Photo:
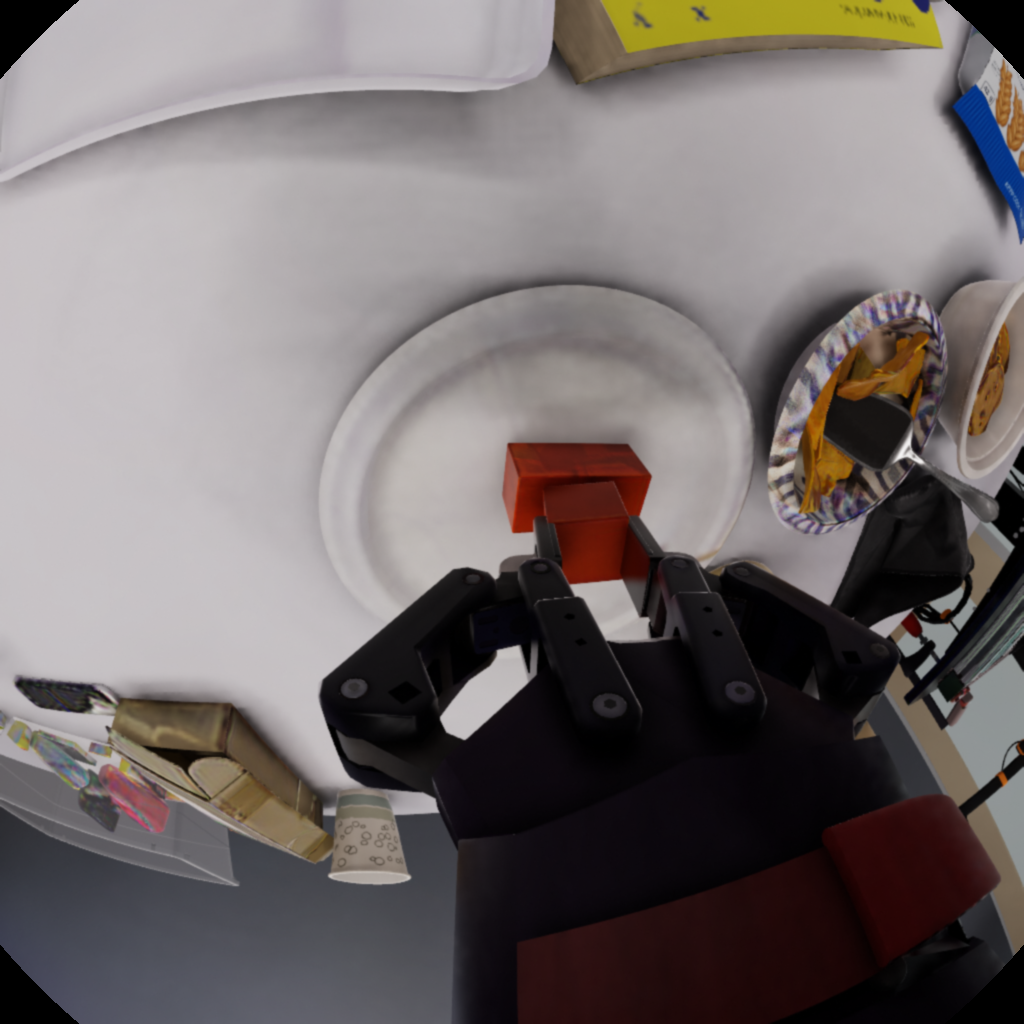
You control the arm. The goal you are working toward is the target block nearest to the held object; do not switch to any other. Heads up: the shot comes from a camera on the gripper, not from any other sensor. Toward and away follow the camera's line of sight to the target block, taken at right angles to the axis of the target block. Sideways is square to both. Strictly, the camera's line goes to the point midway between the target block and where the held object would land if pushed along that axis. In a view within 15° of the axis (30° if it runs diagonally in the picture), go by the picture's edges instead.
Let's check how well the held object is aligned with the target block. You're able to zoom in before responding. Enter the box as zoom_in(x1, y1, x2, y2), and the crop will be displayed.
zoom_in(440, 370, 740, 670)
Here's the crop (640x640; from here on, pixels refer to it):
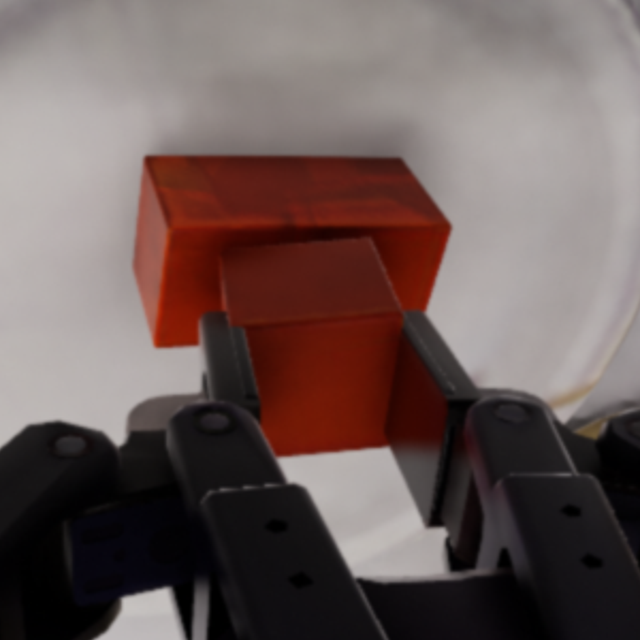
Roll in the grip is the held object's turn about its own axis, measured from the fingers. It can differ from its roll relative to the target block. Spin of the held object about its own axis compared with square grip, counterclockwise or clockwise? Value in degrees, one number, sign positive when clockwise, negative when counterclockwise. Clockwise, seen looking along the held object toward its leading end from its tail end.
-6
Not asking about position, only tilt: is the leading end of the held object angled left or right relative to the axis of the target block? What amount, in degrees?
6 degrees right
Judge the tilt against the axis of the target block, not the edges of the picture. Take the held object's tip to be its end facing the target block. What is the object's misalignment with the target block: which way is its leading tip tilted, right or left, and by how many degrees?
Right, 6 degrees
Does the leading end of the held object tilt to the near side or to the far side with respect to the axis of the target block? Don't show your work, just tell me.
Far side
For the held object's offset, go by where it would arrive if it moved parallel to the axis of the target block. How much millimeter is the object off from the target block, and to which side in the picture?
3 mm to the left
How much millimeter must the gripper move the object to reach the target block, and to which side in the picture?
3 mm to the right
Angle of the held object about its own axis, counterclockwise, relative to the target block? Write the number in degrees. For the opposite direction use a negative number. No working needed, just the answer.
10
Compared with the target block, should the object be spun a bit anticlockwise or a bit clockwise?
clockwise
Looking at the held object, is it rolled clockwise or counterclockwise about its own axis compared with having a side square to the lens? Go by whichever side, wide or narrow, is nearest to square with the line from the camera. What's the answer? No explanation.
Clockwise
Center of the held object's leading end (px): (297,307)
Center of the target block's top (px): (305,287)
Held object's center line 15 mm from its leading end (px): (308,350)
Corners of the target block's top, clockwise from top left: (167,227), (455,224), (419,337), (152,350)
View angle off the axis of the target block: 42 degrees
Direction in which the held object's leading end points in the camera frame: [-0.01, -0.51, 0.86]
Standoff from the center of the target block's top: 5 mm
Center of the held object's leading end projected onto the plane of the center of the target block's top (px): (290,292)
